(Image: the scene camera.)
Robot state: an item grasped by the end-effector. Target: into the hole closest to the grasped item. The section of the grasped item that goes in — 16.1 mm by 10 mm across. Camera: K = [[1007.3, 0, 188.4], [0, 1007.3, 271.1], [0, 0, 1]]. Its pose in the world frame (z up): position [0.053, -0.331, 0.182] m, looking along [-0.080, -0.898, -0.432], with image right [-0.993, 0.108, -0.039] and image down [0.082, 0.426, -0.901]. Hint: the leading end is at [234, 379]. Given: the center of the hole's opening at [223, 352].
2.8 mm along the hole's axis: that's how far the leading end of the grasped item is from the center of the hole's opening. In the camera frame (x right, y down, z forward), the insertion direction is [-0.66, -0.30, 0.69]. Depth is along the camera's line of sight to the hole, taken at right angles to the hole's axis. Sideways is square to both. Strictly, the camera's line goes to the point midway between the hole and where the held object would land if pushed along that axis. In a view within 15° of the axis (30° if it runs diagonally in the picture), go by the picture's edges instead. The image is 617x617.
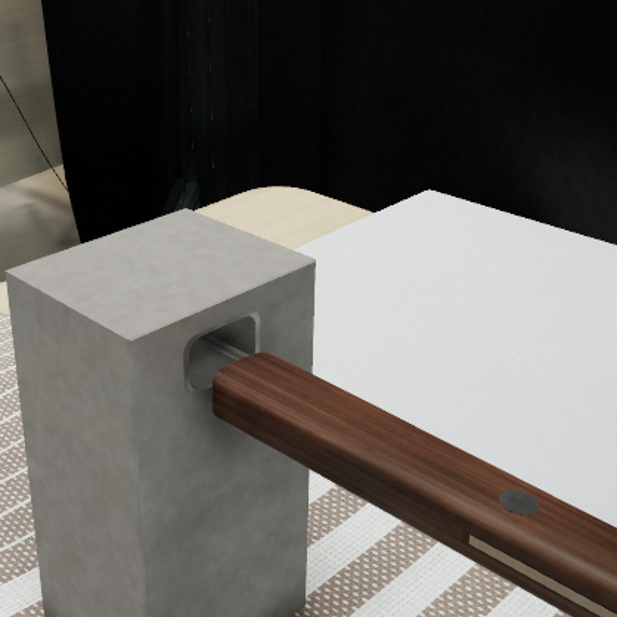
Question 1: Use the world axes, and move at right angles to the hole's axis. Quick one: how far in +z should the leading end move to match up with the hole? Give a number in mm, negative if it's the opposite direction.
5
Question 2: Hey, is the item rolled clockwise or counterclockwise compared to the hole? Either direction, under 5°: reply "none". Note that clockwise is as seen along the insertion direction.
none
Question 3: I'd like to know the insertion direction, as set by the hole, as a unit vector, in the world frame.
[0.58, -0.82, 0.00]
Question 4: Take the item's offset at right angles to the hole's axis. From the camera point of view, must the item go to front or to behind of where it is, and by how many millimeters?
To front, 4 mm
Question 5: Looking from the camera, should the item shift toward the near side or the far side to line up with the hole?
Near side
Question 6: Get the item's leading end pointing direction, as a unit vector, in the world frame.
[0.58, -0.82, 0.00]
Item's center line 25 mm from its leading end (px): [333, 432]
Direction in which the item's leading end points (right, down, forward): [-0.66, -0.30, 0.69]
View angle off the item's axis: 52°
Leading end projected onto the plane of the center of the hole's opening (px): [224, 374]
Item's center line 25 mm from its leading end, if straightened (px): [332, 432]
